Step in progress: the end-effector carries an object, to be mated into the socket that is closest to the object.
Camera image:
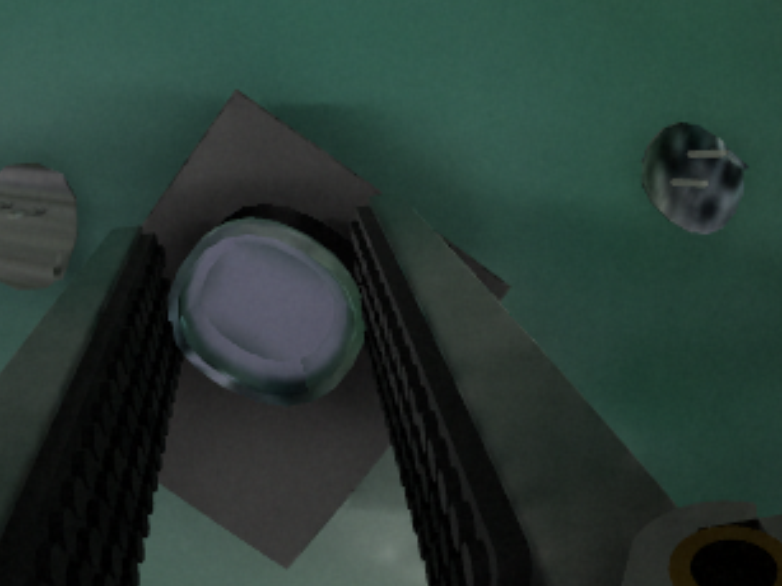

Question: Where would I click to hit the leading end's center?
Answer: (268, 300)

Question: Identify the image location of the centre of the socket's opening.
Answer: (281, 292)

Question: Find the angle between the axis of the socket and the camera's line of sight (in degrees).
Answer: 10°

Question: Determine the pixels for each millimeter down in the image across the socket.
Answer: 6.4

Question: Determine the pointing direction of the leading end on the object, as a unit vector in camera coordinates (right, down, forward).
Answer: [0.02, -0.07, 1.00]

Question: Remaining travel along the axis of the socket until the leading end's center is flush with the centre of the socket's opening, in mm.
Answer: Can't tell exactly when looking along the axis: about 0 to 6 mm. A look from the side would settle it.

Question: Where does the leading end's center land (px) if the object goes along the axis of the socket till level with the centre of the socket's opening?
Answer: (270, 296)

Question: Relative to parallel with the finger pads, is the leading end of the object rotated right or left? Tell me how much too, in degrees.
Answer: 0°

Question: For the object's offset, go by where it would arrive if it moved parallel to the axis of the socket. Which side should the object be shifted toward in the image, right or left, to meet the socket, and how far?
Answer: Right, 2 mm

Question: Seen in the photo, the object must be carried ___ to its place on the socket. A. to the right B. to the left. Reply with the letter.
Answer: A

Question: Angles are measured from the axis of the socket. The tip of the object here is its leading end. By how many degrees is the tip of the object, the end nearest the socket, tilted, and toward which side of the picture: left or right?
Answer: 4° to the left

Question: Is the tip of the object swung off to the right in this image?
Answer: No.

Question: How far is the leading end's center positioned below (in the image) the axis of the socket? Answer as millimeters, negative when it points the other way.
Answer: +1

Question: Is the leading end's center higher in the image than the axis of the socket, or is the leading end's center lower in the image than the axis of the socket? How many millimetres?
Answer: lower, 1 mm

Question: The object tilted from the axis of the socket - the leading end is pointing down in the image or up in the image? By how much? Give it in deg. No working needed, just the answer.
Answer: up, 1°

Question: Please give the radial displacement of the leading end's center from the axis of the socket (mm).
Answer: 2 mm
